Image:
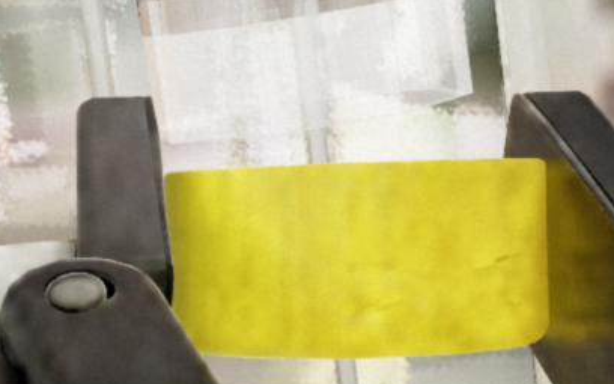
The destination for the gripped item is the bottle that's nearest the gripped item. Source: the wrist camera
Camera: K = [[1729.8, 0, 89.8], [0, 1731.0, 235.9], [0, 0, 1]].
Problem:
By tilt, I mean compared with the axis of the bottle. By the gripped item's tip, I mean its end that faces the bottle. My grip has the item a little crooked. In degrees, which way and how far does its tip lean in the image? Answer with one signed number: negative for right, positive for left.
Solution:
-6°
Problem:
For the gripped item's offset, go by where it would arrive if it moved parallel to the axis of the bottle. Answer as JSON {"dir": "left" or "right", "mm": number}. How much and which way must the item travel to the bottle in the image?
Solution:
{"dir": "left", "mm": 3}
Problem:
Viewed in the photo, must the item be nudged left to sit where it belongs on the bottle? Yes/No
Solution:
Yes
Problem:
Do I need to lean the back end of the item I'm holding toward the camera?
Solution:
No.
